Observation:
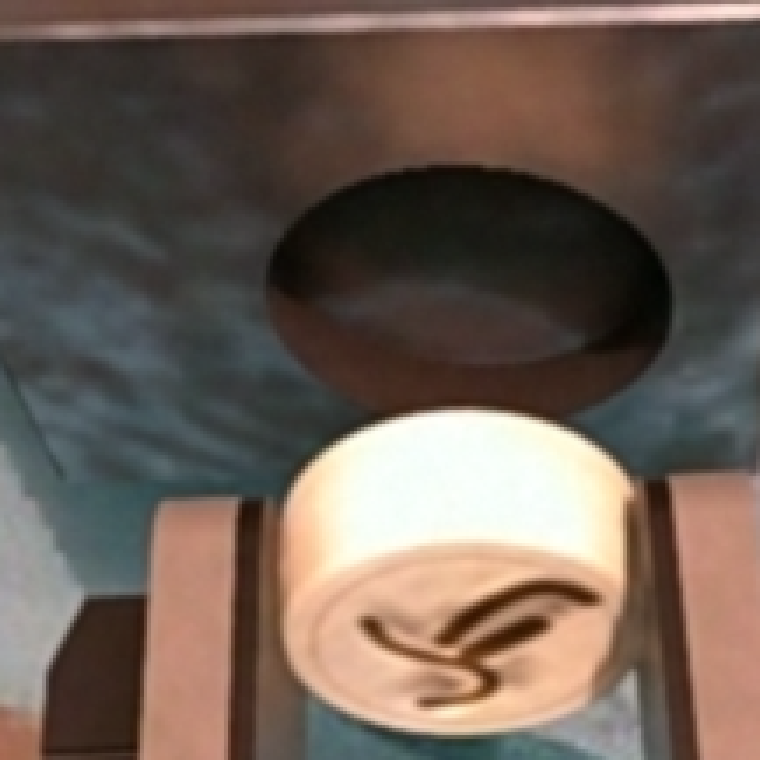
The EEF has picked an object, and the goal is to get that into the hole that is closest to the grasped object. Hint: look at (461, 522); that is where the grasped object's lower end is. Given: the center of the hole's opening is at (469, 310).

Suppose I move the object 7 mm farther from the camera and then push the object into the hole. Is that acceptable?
Not yet. That move goes the wrong way. Swing the object's back end 4 degrees left and 5 degrees farther from the camera, pivoting on its leading end. Shift the object 7 mm closer to the camera. Then guide it straight in.

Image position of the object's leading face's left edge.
(281, 521)

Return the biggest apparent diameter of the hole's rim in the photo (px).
409

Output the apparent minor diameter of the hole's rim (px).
262

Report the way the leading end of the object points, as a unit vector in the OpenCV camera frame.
[-0.04, -0.85, 0.53]

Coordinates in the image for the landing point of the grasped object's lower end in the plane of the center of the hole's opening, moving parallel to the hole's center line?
(469, 376)

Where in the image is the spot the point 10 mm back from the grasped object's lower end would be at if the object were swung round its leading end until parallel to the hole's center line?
(454, 650)
